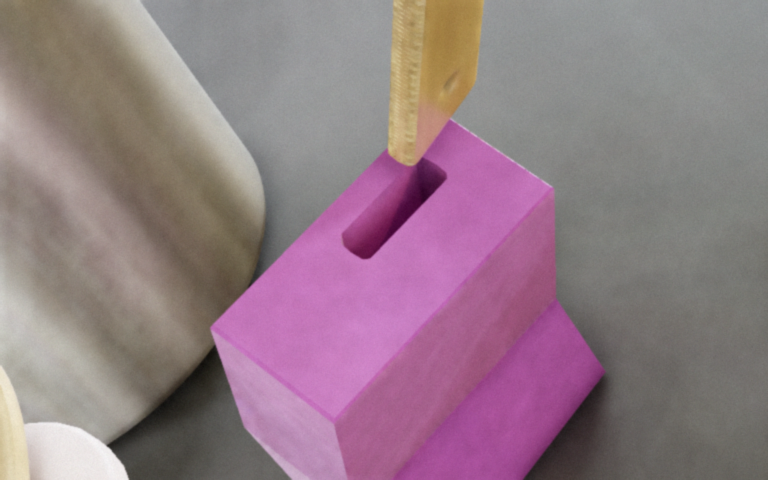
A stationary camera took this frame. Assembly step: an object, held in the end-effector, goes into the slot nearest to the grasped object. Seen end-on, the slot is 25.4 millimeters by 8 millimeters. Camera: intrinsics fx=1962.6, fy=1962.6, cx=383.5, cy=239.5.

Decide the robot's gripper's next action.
Swing the object's rear end 4 deg left and 12 deg farther from the camera, pivoting on its leading end. Turn it 7 deg clockwise, as seen from its rear end. Move the object 9.7 mm left and 15.4 mm closer to the camera. Then slide it straight in.
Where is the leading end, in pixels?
(431, 119)
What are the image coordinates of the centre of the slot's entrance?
(393, 207)
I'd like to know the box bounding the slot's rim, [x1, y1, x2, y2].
[334, 153, 451, 263]
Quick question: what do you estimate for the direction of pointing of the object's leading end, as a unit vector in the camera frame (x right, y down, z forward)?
[-0.01, 0.32, 0.95]
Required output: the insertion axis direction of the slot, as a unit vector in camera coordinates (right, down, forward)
[0.08, 0.50, 0.86]
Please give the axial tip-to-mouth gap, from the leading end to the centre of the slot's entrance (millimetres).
5.6 mm
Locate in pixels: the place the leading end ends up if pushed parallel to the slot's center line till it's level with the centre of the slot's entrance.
(433, 135)
